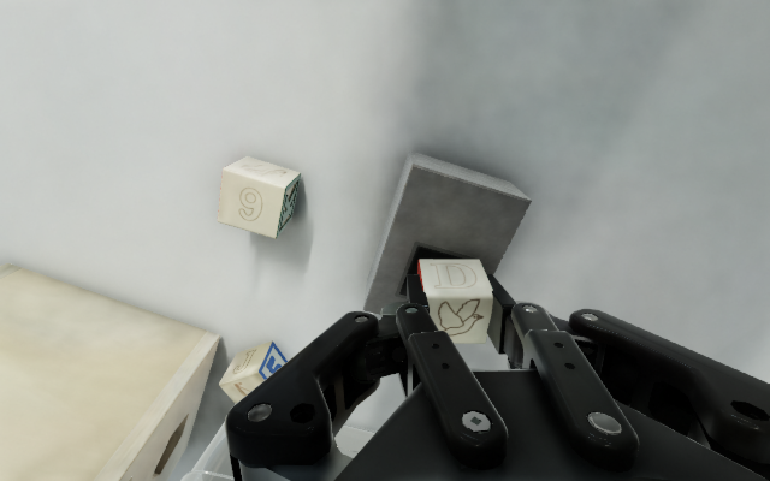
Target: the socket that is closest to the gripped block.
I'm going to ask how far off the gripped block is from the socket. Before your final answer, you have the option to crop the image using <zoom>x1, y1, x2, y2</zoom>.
<zoom>350, 190, 530, 370</zoom>
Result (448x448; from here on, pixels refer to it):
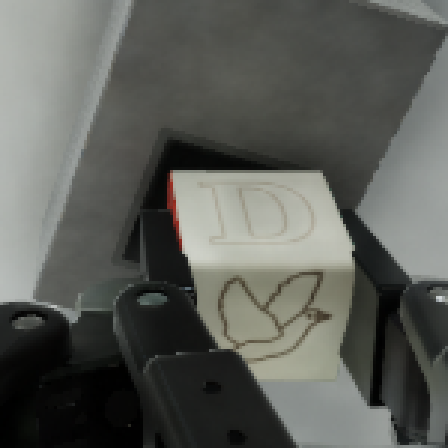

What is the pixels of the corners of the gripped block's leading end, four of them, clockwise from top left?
[169, 168], [321, 168], [302, 281], [162, 281]

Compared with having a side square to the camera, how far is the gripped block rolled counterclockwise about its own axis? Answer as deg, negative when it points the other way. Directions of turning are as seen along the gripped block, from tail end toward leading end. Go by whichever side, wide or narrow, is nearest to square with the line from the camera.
-16

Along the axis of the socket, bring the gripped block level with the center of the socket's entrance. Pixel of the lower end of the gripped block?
[237, 223]

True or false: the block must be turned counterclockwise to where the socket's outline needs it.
False

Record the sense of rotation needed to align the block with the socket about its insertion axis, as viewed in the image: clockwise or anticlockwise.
clockwise

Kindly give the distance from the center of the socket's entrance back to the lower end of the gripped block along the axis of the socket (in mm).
1.7 mm

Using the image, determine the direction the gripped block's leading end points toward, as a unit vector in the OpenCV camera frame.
[0.00, -0.50, 0.87]

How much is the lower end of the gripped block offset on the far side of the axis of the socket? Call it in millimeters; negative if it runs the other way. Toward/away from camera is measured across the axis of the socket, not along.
2.0

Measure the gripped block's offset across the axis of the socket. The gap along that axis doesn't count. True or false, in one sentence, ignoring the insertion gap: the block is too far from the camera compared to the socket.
True, it is too far from the camera.

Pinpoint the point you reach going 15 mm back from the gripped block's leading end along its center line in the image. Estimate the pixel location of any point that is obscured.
[250, 274]

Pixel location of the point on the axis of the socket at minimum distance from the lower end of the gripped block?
[215, 224]

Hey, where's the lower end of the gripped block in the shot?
[238, 227]

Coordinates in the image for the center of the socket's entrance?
[214, 219]

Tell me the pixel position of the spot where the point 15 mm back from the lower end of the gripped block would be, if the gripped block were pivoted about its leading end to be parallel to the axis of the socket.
[249, 268]

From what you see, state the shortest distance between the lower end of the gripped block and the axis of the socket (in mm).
4.9 mm
